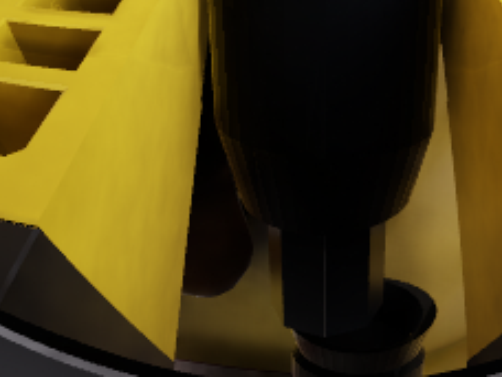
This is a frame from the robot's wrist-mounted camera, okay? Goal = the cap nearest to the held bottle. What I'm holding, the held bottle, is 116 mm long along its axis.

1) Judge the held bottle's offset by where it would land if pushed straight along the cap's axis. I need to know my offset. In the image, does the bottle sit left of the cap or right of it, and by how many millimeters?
Left of it, 6.3 mm
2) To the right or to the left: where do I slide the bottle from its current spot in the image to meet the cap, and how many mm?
To the right, 6.3 mm
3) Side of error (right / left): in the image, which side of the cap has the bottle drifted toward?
Left
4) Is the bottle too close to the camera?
Yes.
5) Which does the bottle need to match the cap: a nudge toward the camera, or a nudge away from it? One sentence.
It needs a nudge away from the camera.
